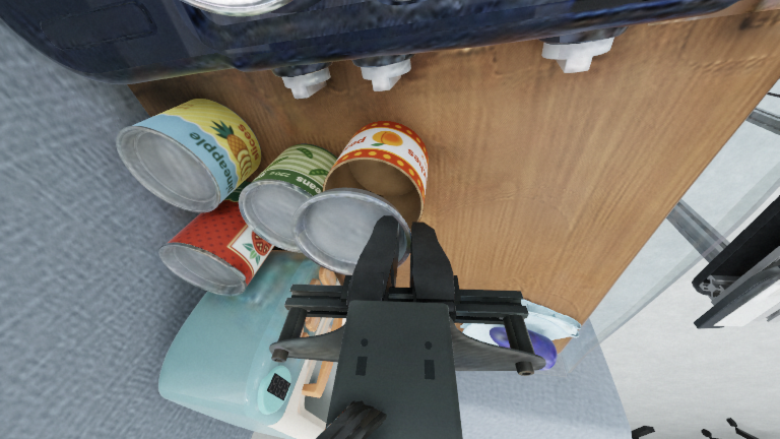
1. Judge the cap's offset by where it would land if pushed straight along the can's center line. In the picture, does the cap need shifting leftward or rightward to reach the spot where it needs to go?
It needs shifting rightward.
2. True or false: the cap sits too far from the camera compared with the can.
True
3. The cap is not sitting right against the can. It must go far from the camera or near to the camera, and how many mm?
Near to the camera, by 3 mm.
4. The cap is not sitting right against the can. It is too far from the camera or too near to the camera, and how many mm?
Too far from the camera, by 3 mm.
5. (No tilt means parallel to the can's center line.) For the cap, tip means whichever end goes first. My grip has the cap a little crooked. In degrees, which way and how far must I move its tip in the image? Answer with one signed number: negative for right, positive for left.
-5°
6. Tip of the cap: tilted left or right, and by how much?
Left by 5°
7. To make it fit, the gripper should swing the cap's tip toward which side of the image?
Right
